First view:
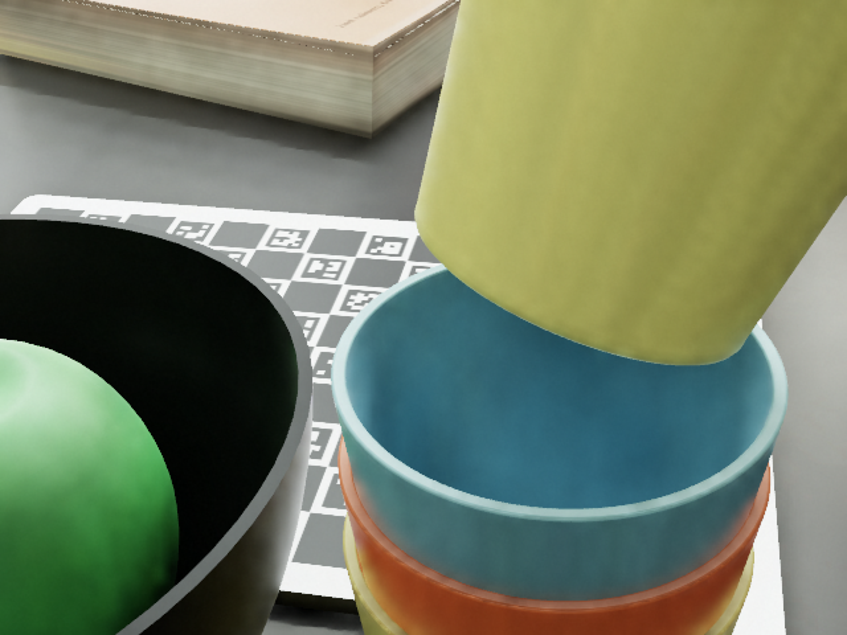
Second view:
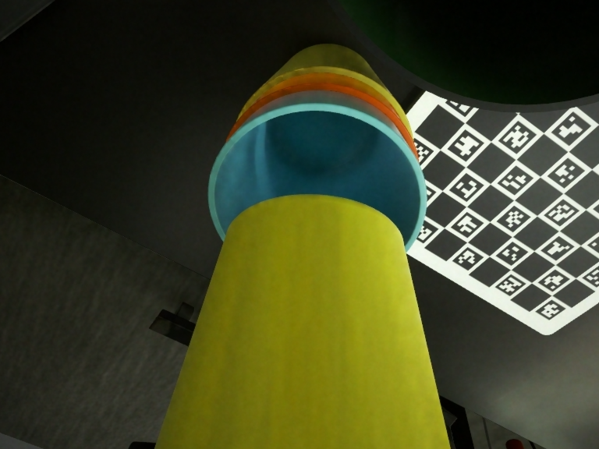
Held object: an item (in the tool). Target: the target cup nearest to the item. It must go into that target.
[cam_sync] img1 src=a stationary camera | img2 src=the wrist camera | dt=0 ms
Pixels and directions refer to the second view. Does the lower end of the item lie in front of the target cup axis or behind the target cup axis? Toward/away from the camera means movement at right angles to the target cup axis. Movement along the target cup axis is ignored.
behind
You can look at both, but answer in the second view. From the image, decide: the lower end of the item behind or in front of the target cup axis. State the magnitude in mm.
behind, 3.2 mm
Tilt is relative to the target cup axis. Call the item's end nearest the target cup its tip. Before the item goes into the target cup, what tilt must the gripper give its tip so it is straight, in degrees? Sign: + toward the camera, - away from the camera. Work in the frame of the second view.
-22°
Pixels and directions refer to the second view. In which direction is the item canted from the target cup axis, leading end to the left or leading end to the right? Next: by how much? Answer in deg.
left, 2 degrees
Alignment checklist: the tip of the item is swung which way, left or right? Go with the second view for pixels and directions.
left
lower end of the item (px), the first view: [575, 278]
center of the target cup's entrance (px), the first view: [555, 362]
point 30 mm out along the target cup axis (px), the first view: [562, 209]
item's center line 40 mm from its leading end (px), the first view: [673, 51]
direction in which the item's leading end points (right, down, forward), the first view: [-0.33, 0.86, 0.40]
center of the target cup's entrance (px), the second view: [315, 209]
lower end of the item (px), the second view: [314, 243]
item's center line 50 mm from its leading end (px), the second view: [306, 399]
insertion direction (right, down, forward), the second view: [0.08, -0.56, 0.82]
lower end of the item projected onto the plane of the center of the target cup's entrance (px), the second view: [316, 216]
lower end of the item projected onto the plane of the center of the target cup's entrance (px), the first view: [571, 356]
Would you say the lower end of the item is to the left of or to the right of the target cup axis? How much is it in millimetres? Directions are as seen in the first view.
right, 2.6 mm
